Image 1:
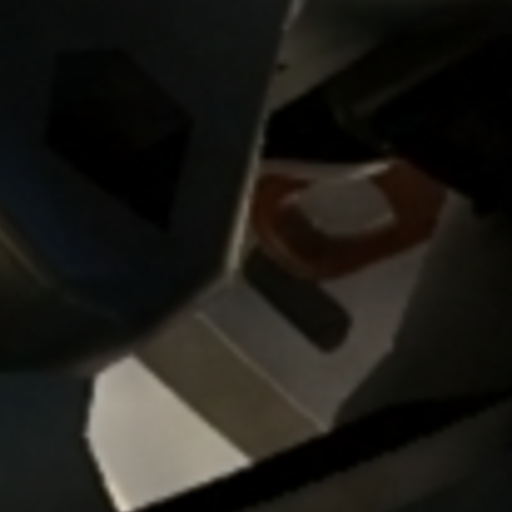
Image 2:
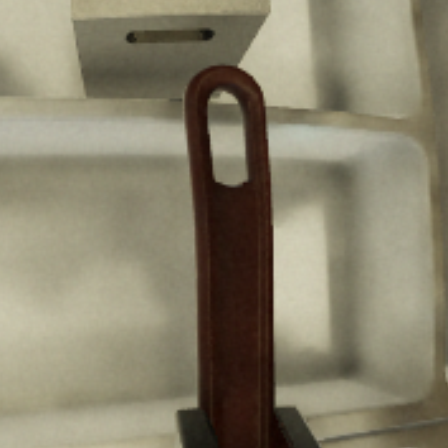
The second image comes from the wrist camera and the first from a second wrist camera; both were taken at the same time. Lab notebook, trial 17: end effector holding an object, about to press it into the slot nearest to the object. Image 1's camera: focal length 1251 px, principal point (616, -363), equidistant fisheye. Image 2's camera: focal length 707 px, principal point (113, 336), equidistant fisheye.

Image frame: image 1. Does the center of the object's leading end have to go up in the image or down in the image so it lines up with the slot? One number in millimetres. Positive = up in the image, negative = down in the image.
-10.5
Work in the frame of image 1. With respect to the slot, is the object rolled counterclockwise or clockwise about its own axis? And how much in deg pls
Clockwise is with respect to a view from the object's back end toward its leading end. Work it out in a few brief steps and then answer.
Across its leading end, its midline runs from (251, 207) to (294, 262)
Matched to the slot, that would run from (248, 210) to (297, 259)
So it's rolled about 8° clockwise
=> clockwise, 8°
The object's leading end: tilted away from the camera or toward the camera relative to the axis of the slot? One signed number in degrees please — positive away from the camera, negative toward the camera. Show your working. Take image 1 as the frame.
Leading end at (273, 235)
30 mm back along its center line: (394, 185)
If it were straight, that would be at (393, 185)
The difference has a component of 1.6 px away from the camera
At about 5.45 px/mm, that's 1.6 / 5.45 = 0.3 mm
Its back end leans asin(0.3 / 30) = 1° that way, so its leading end points toward the camera
=> -1
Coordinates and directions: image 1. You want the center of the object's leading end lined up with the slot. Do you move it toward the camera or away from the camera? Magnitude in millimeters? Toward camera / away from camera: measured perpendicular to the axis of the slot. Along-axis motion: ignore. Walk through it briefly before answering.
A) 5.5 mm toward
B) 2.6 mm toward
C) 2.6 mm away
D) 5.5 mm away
Image 1: leading end at (273, 235), slot at (297, 297)
Image 2: leading end at (221, 65), slot at (170, 36)
Let g be the gap along the axis, d the offset away from image 1's camera, and s the offset downward in image 1
s ≈ -10.5 mm
In image 1 it looks -0.1 mm out along the axis: 0.59 g + 0.81 d + 0.03 s = -0.1
In image 2 it looks 7.9 mm out along the axis: 0.95 g + 0.27 d - 0.18 s = 7.9
Solving: g = 7.9 mm, d = -5.5 mm
=> D
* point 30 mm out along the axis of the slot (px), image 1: (415, 256)
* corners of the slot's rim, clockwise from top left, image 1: (264, 230), (358, 320), (331, 362), (234, 271)
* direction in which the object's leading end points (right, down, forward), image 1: [-0.72, 0.54, 0.43]
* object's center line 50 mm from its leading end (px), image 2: (233, 271)
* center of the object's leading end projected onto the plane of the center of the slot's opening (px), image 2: (218, 35)
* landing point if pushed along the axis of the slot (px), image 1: (245, 245)
